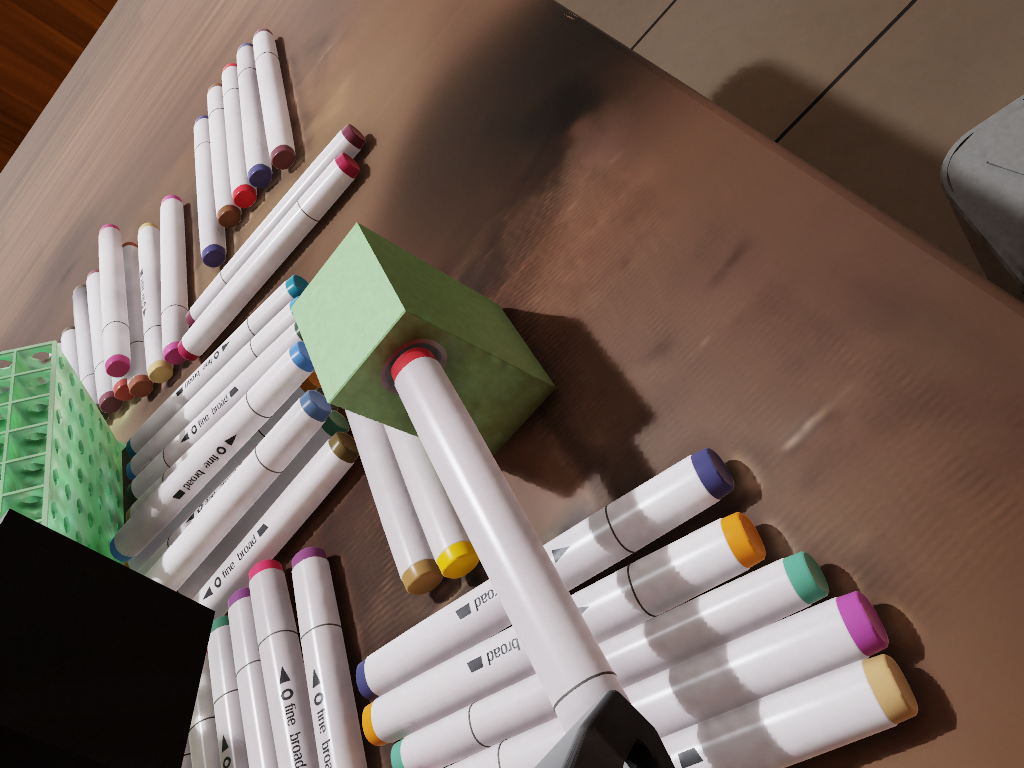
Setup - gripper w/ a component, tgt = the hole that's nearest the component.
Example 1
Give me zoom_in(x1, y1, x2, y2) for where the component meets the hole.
zoom_in(280, 290, 540, 550)
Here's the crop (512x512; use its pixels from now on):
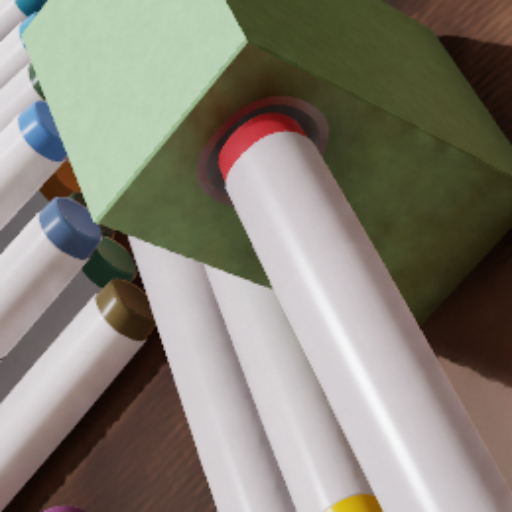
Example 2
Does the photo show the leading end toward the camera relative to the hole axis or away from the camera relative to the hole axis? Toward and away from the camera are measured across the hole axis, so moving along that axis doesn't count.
Toward
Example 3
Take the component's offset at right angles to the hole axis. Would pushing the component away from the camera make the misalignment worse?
No
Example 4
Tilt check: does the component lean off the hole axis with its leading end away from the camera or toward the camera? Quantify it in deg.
Toward, 6°
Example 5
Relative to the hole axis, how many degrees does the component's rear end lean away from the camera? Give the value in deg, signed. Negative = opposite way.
6
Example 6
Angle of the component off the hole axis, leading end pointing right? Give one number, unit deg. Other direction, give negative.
0
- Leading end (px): (258, 143)
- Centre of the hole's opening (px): (263, 153)
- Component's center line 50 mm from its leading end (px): (383, 381)
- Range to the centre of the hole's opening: 26.6 cm
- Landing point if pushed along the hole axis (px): (254, 137)
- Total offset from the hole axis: 4.0 mm
